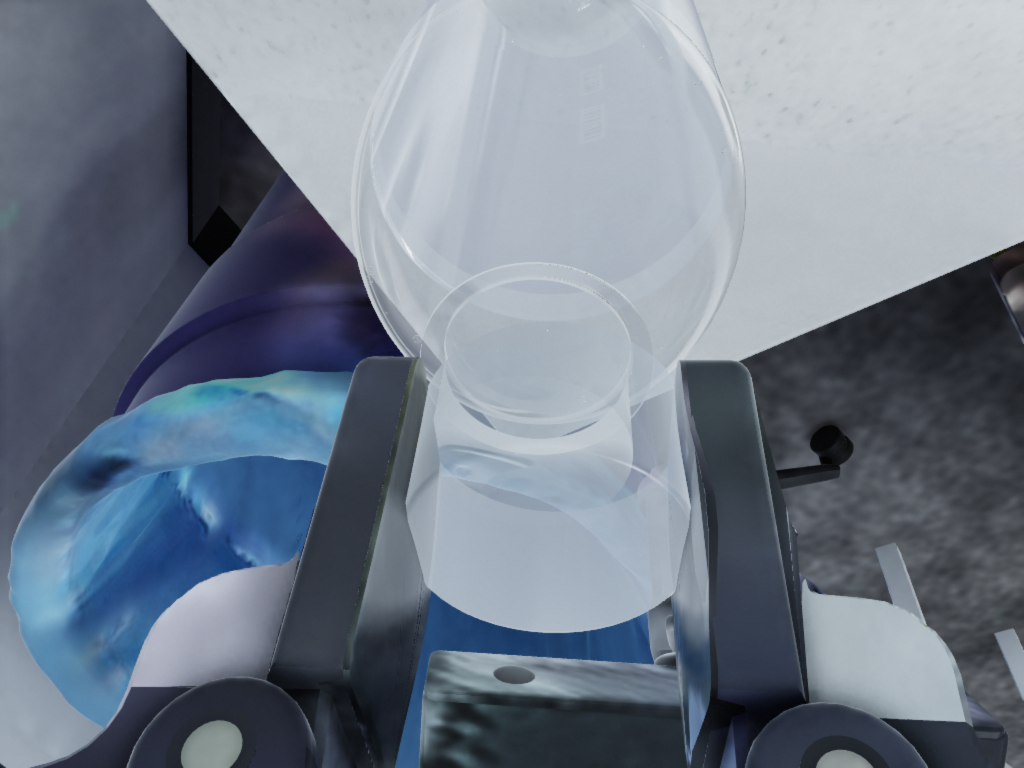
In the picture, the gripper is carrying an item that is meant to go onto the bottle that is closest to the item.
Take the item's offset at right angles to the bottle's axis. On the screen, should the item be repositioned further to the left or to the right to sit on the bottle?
It should be repositioned further to the left.

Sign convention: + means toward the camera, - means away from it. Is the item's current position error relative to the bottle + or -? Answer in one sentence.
The error is +.

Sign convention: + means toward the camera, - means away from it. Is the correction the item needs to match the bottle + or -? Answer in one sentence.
The correction is -.

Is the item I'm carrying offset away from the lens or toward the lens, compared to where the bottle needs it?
It's offset toward the lens.

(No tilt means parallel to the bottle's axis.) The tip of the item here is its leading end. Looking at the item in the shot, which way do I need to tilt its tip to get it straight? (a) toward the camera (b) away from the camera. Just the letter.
b

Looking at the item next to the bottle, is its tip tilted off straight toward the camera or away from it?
Its tip is tilted off toward the camera.
